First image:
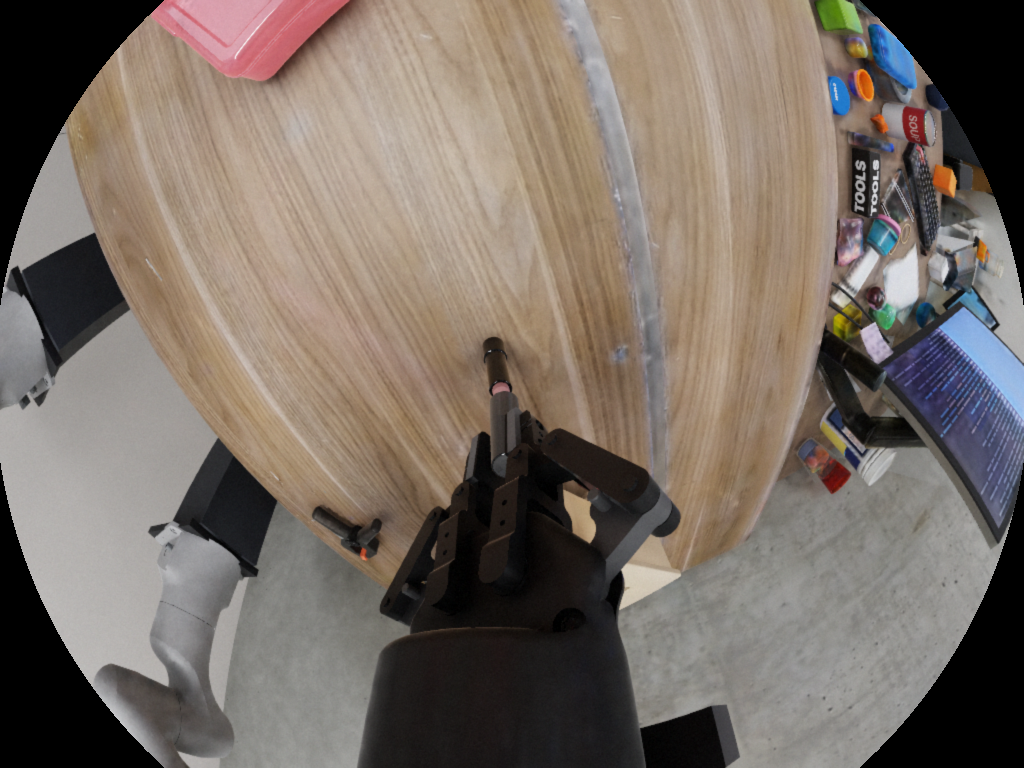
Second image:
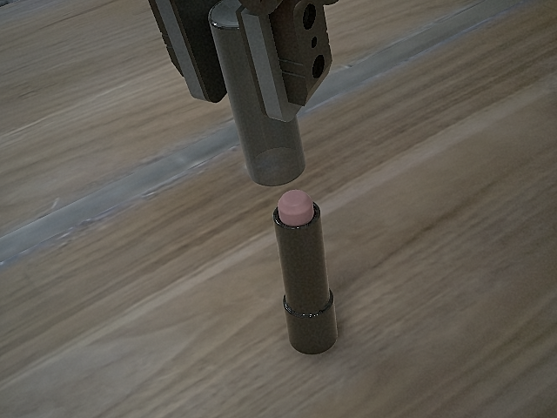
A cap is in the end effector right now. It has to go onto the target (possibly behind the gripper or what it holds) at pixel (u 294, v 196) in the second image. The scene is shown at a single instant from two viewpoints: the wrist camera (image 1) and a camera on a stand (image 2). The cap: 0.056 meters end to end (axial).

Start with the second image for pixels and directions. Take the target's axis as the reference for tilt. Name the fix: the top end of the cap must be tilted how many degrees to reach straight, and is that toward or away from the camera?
5 degrees away from the camera
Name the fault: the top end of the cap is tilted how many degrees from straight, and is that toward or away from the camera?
5 degrees toward the camera
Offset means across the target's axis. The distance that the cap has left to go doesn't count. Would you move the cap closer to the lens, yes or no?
No
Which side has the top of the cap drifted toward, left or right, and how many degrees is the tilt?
Left, 3°
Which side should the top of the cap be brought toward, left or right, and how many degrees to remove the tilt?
Right, 3°
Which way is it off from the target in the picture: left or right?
Left
